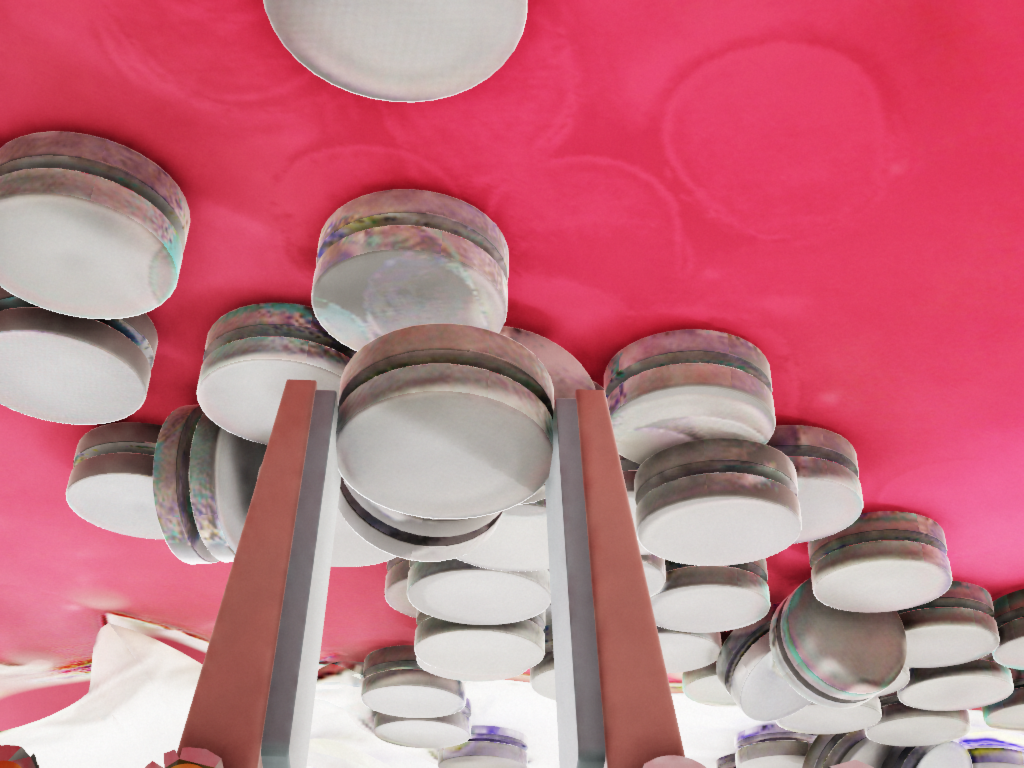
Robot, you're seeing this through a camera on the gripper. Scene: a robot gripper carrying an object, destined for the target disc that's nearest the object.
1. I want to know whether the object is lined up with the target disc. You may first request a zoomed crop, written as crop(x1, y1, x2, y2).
crop(220, 100, 780, 660)
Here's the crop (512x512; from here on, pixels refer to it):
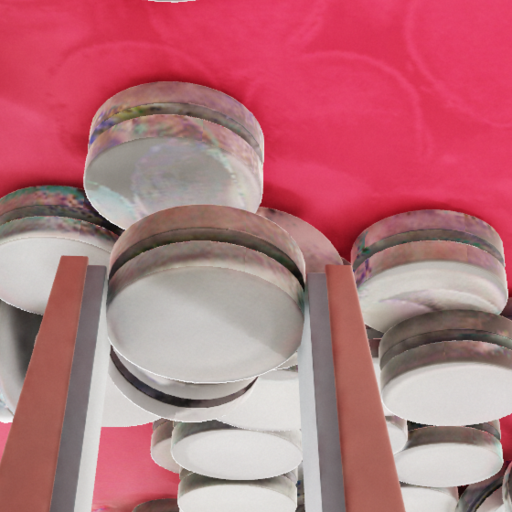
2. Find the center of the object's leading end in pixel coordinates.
[207, 267]
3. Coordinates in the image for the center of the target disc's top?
[173, 193]
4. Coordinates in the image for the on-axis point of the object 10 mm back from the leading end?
[205, 315]
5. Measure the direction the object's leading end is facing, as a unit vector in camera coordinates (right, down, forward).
[0.00, -0.78, 0.63]
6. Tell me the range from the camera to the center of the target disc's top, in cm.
20.7 cm
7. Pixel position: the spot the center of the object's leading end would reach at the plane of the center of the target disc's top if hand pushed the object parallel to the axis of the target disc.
[214, 171]
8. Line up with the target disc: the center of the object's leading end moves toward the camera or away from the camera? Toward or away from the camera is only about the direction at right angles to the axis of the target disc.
Away
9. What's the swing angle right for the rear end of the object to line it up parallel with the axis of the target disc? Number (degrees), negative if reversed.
-1
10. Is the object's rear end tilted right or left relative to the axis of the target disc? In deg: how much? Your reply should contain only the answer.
Right, 1°
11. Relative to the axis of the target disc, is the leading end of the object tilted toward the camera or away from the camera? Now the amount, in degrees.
Away, 7°
